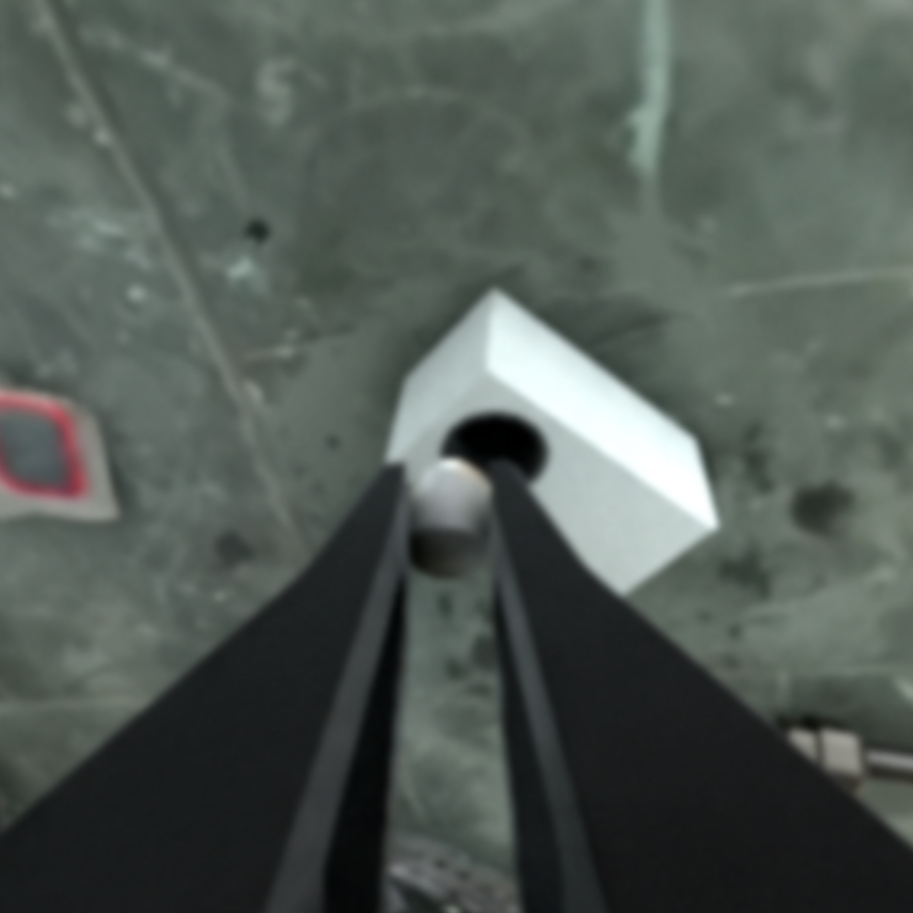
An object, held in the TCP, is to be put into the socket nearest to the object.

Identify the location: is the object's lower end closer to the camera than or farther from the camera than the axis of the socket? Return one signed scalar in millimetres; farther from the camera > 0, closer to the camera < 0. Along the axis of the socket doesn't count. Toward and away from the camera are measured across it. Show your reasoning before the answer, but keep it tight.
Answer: Leading end at (452, 478), socket at (494, 454)
Gap along the axis ≈ 16.4 mm
Pushed straight in, it lands at (460, 413)
Its miss has a component of 37.2 px closer to the camera
Scale that way ≈ 4.51 px/mm
Offset = 37.2 / 4.51 = 8.2 mm
=> -8.2

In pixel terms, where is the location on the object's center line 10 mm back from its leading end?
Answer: (446, 527)

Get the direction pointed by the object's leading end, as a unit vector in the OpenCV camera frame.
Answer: [0.04, -0.54, 0.84]
